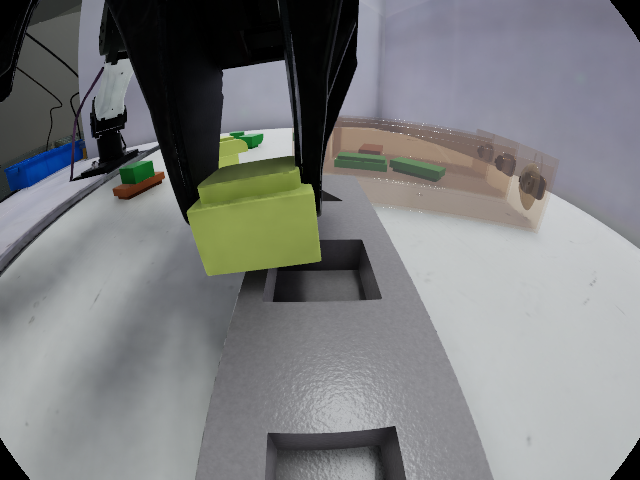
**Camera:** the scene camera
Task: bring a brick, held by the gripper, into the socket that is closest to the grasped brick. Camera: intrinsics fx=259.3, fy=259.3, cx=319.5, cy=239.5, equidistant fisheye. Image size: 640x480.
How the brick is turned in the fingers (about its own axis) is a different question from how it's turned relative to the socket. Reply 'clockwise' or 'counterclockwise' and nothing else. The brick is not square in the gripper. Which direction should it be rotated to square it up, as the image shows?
clockwise
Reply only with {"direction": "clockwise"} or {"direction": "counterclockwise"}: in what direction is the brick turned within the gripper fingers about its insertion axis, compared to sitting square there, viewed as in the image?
{"direction": "counterclockwise"}
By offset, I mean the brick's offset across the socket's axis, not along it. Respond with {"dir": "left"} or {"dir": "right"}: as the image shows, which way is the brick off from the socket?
{"dir": "left"}
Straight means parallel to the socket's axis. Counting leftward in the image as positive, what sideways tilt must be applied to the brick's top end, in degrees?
-5.8°
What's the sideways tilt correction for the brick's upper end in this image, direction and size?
Right, 5.8°
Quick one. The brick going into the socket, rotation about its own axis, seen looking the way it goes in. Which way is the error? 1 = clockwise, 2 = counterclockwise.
2
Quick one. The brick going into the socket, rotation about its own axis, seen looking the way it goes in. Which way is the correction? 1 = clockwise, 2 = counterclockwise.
1
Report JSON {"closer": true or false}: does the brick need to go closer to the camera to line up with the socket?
{"closer": true}
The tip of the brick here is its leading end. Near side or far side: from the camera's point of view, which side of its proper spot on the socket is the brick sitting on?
Far side
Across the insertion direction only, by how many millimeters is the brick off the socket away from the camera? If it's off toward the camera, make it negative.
+4.5 mm
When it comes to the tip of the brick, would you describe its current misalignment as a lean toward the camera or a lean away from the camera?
Toward
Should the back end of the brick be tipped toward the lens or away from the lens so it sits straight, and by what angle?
Toward the lens, 3.1°
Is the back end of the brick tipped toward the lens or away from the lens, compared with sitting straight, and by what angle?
Away from the lens, 3.1°
